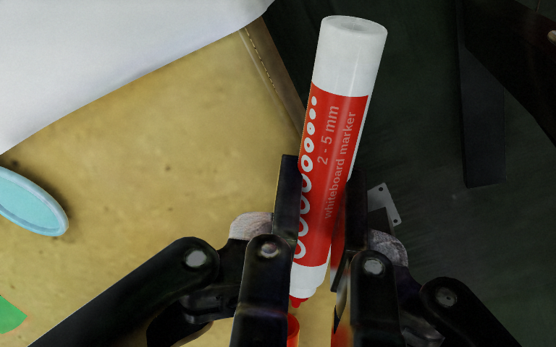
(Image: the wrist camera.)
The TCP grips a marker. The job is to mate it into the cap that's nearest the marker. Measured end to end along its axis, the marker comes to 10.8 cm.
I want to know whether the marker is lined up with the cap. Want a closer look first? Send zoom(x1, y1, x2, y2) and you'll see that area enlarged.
zoom(210, 207, 350, 347)
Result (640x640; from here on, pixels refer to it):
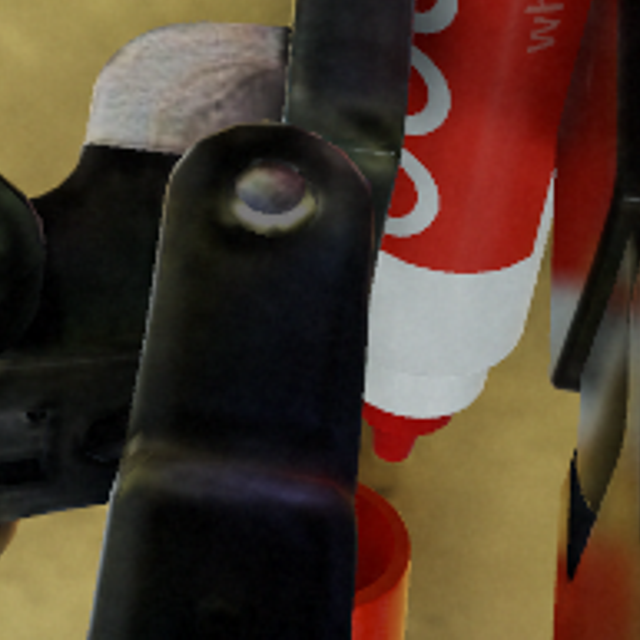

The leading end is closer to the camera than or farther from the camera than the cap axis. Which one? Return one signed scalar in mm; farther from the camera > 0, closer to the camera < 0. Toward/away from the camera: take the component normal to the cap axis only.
-2

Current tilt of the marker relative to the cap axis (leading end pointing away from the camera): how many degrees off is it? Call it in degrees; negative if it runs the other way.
1.9

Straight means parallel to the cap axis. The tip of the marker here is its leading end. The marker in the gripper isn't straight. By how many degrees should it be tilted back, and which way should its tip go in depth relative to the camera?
1.9°, tip toward the camera

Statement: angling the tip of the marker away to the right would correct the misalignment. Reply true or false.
true
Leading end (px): x=391, y=448
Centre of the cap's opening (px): x=317, y=538
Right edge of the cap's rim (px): x=395, y=548
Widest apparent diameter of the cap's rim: 154 px
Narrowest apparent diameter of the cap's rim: 114 px
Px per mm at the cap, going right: 11.4
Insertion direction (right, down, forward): [-0.07, 0.87, 0.48]
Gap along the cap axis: 14 mm
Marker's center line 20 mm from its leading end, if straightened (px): x=414, y=261
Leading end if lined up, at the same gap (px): x=329, y=423
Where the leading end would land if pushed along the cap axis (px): x=377, y=564
